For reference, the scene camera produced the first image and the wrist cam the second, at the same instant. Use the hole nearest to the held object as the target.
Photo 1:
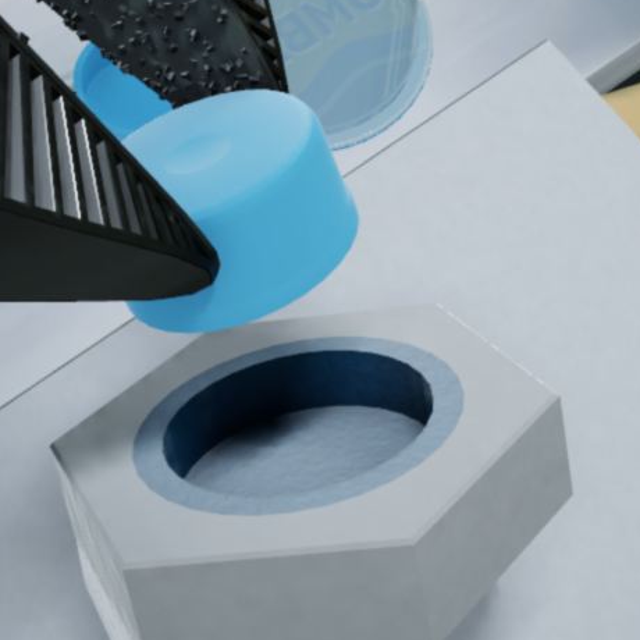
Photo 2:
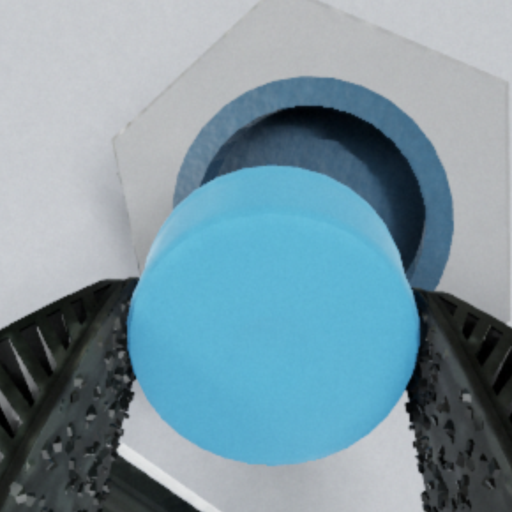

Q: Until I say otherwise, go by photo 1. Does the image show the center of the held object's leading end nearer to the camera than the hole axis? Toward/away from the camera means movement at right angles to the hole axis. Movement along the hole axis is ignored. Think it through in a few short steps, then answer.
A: Photo 1: leading end at (240, 251), hole at (297, 417)
Photo 2: leading end at (273, 294), hole at (305, 228)
Let g be the gap along the axis, d the offset away from photo 1's camera, and s the offset to the right in photo 1
s ≈ -2.9 mm
In photo 1 it looks 23.5 mm out along the axis: 0.87 g + 0.49 d = 23.5
In photo 2 it looks 9.3 mm out along the axis: 0.26 g + 0.81 d - 0.53 s = 9.3
Solving: g = 26.4 mm, d = 1.1 mm
Final answer: no
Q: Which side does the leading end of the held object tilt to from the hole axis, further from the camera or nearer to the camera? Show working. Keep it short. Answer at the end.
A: Leading end at (240, 251)
10 mm back along its center line: (214, 191)
If it were straight, that would be at (225, 183)
The difference has a component of 4.0 px nearer to the camera
At about 2.71 px/mm, that's 4.0 / 2.71 = 1.5 mm
Its rear end leans asin(1.5 / 10) = 9° that way, so its leading end points further from the camera
Final answer: further
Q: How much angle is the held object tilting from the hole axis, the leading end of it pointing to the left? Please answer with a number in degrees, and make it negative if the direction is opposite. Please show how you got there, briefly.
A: Leading end at (240, 251)
10 mm back along its center line: (214, 191)
If it were straight, that would be at (225, 183)
The difference has a component of 12.7 px to the left
At about 7.62 px/mm, that's 12.7 / 7.62 = 1.7 mm
Its rear end leans asin(1.7 / 10) = 10° that way, so its leading end points to the right
Final answer: -10
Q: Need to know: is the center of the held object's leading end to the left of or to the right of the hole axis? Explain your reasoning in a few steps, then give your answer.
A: Leading end at (240, 251), hole at (297, 417)
Gap along the axis ≈ 26.4 mm
Pushed straight in, it lands at (277, 418)
Its miss has a component of 20.3 px to the left
Scale that way ≈ 7.1 px/mm
Offset = 20.3 / 7.1 = 2.9 mm
Final answer: left
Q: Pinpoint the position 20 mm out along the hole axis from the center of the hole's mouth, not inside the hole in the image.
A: (270, 292)
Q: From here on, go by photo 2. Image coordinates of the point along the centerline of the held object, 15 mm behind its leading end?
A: (271, 349)
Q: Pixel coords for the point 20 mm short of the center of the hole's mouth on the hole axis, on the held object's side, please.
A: (282, 259)
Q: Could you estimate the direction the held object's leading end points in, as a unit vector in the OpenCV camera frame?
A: [0.03, -0.46, 0.89]
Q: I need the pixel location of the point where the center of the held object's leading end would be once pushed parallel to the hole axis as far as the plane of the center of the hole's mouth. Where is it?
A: (305, 246)
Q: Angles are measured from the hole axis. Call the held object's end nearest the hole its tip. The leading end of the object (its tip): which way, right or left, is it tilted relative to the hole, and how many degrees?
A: Left, 12°
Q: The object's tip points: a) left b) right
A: a
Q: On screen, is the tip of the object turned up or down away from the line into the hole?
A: up
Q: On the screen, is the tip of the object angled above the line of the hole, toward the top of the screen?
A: Yes
